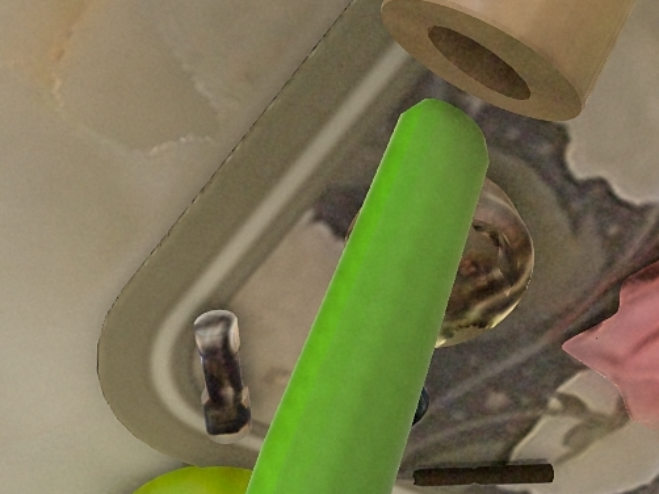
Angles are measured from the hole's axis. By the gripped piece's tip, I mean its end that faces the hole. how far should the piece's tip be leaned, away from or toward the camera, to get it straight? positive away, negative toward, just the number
-17°

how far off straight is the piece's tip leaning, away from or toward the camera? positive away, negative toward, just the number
+17°

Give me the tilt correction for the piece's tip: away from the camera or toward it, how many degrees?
Toward the camera, 17°

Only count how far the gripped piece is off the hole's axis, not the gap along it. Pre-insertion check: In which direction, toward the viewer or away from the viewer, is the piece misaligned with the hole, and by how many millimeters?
Away from the viewer, 5.6 mm

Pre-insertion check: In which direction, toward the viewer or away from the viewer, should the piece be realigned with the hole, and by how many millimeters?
Toward the viewer, 5.6 mm

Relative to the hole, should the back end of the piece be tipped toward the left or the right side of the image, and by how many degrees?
Toward the left side, 7 degrees

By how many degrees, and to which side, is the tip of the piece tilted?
7° to the left
